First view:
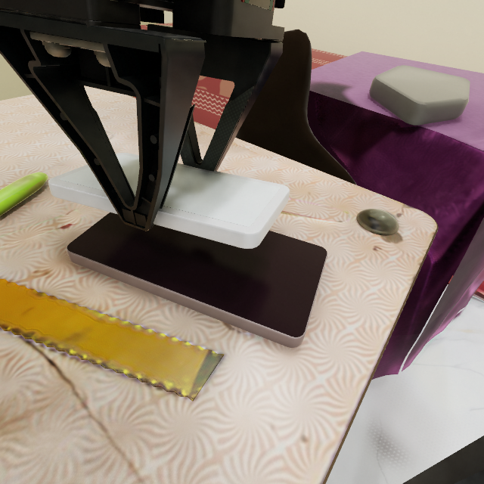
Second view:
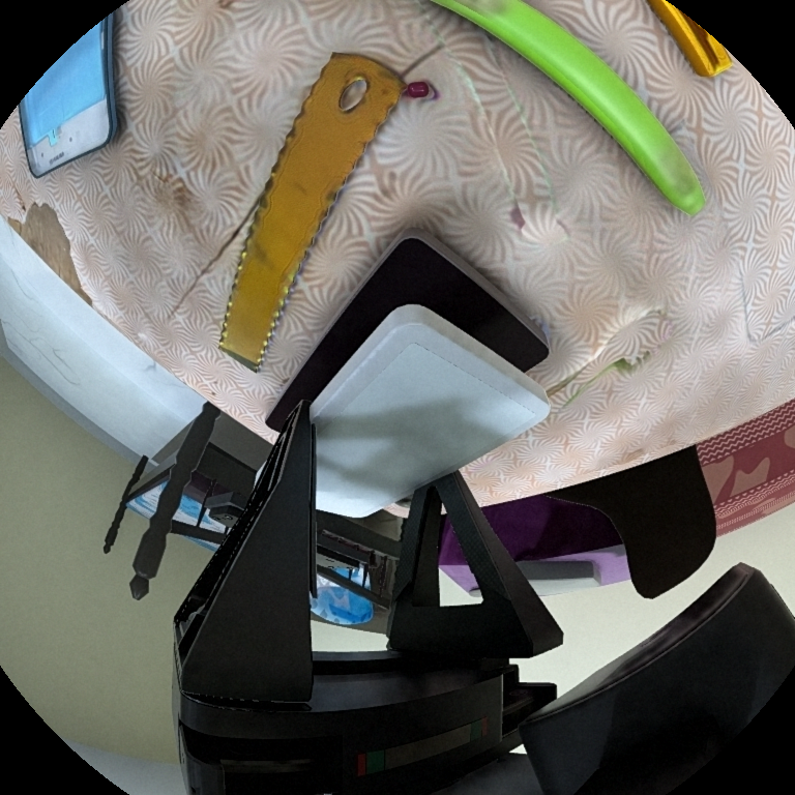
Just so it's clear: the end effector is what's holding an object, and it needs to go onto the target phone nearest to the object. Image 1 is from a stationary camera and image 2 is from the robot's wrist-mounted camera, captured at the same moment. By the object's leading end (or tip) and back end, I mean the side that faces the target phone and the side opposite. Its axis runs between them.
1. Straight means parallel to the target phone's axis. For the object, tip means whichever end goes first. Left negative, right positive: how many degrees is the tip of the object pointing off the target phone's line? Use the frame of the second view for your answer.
-9°
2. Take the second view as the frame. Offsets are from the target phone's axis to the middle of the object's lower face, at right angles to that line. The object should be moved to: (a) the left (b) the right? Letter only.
a
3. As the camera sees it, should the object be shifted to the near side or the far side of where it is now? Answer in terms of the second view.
the far side
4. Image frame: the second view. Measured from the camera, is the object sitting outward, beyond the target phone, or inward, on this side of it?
Inward
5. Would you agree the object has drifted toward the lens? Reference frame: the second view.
Yes
